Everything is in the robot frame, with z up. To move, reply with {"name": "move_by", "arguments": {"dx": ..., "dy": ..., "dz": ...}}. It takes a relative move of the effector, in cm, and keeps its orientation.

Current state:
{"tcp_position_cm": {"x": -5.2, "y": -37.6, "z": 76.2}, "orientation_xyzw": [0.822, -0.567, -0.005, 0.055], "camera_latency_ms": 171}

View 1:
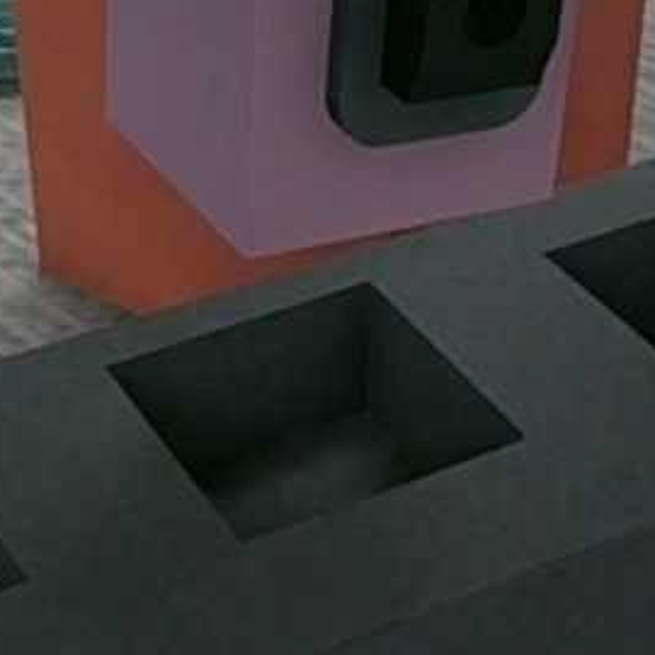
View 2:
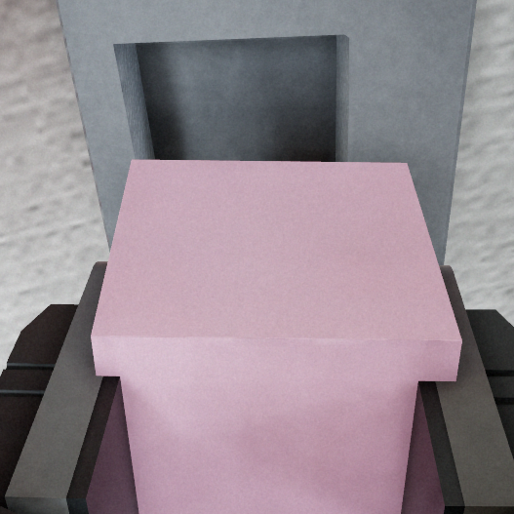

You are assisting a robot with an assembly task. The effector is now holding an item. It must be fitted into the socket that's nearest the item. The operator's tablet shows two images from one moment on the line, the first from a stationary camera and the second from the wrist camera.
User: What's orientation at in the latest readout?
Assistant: [0.822, -0.567, -0.005, 0.055]
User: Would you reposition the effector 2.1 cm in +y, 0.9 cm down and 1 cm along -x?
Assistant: {"name": "move_by", "arguments": {"dx": -1.0, "dy": 2.1, "dz": -0.9}}
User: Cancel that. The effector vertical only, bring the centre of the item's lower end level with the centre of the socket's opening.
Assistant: {"name": "move_by", "arguments": {"dx": 0.0, "dy": 0.0, "dz": -3.5}}
